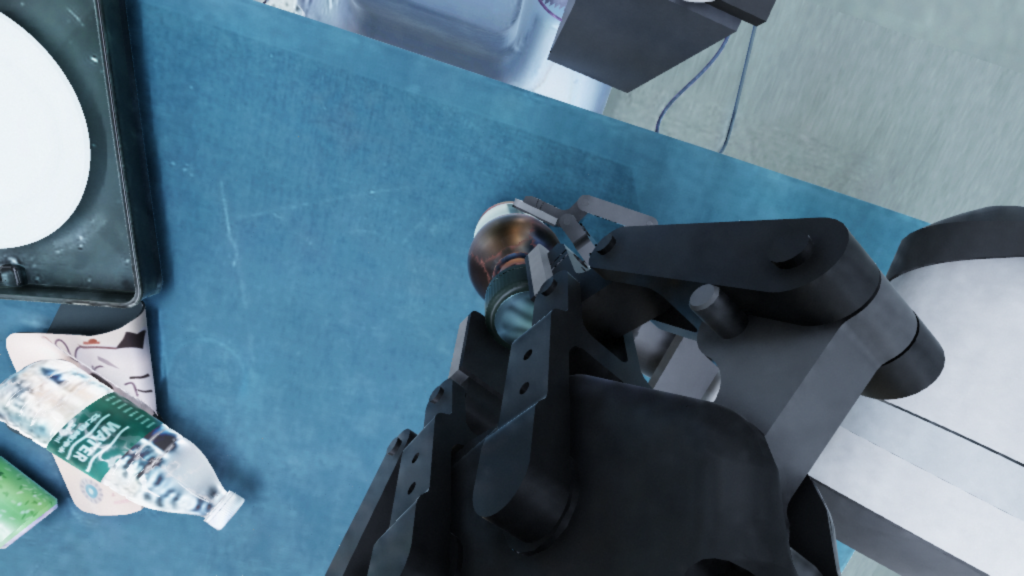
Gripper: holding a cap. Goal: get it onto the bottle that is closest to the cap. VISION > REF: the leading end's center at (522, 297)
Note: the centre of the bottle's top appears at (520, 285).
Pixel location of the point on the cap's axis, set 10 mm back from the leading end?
(526, 311)
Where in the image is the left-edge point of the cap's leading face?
(484, 299)
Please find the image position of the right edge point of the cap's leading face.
(560, 296)
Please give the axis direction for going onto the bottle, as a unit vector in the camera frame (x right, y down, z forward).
[-0.04, -0.26, 0.96]
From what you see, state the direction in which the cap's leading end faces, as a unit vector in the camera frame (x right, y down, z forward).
[-0.09, -0.48, 0.87]
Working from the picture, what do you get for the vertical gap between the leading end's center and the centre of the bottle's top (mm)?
79.9
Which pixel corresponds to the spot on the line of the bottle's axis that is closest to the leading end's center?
(533, 337)
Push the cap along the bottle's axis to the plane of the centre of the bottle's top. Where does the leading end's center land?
(513, 256)
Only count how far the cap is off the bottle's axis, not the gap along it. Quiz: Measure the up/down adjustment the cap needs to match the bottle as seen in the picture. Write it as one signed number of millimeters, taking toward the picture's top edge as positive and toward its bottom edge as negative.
-16.1 mm
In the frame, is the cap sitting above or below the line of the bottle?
Above
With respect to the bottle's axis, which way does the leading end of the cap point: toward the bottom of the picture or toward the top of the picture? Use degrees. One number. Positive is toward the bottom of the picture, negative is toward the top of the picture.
-14
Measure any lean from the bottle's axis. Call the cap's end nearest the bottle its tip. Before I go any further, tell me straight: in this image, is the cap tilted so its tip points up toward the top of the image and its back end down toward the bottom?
Yes
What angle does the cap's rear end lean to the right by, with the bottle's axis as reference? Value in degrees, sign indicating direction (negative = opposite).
3
